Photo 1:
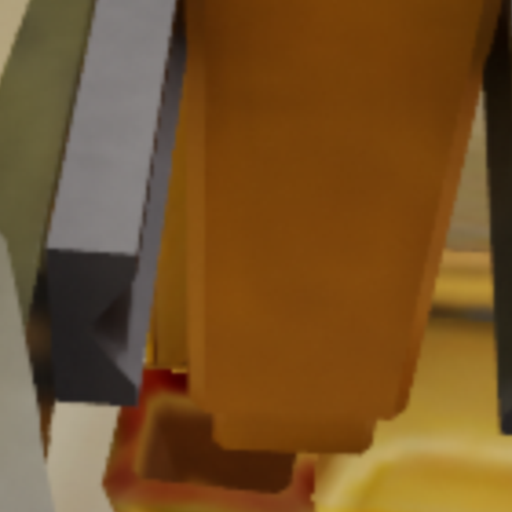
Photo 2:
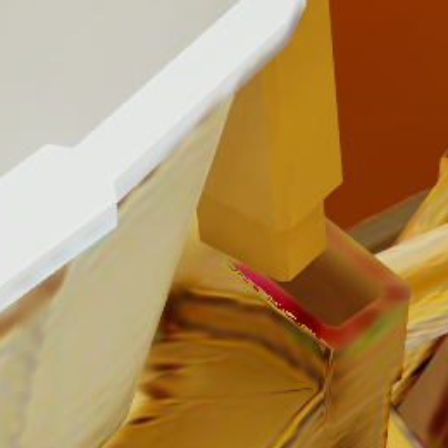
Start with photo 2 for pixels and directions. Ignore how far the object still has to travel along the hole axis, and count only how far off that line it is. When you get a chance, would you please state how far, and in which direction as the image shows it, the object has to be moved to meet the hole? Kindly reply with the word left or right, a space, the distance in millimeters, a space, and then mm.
right 13 mm
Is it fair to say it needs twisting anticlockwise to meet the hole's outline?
No
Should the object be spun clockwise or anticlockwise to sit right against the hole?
clockwise
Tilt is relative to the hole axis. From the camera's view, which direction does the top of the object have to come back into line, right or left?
Right
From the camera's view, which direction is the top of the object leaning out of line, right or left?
Left
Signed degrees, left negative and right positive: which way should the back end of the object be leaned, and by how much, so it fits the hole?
+6°
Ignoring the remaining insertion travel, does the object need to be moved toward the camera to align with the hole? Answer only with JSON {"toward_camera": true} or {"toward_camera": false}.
{"toward_camera": true}
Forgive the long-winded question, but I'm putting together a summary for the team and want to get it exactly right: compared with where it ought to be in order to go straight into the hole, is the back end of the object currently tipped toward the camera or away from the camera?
Away
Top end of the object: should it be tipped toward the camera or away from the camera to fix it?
toward
